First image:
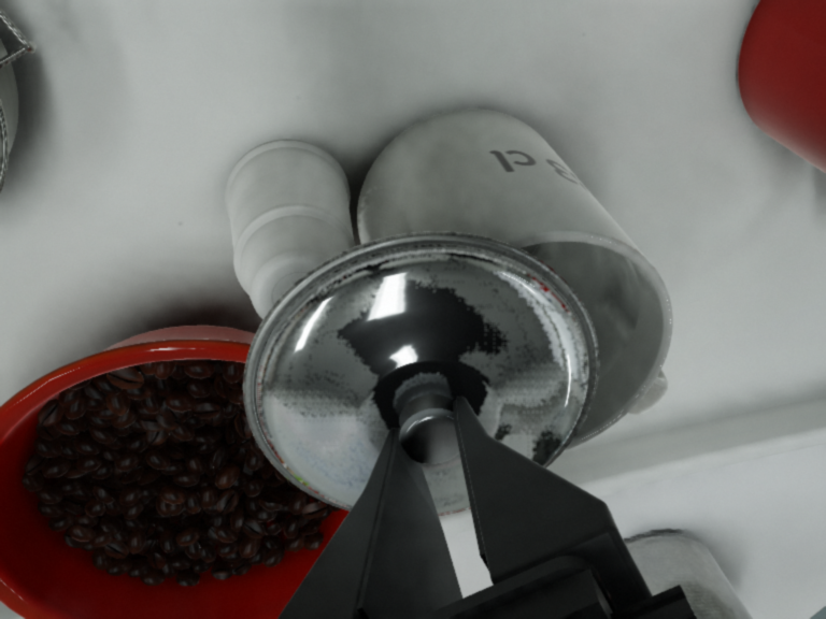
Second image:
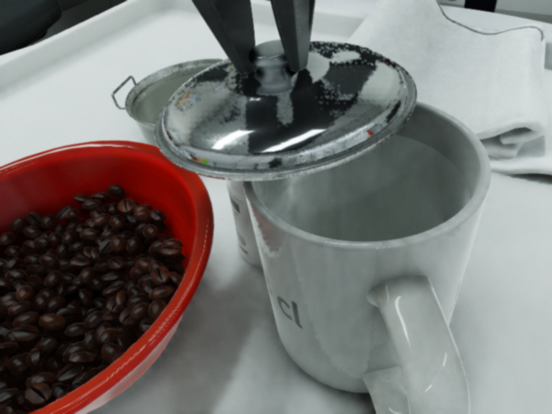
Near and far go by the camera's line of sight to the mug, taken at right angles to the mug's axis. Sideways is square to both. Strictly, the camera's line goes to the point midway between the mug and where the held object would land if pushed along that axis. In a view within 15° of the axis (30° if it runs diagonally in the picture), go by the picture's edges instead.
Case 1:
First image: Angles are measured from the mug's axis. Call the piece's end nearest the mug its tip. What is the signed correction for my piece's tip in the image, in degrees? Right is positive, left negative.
-4°
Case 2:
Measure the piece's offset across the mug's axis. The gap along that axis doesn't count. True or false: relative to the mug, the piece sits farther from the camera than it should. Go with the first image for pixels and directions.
False
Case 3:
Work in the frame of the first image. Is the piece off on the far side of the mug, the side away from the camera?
No
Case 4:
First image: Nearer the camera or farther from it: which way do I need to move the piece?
Farther from it.
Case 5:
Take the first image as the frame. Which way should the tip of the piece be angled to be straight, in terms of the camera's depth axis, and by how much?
Toward the camera, 2°
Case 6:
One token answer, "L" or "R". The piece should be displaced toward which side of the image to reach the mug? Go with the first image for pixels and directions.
R
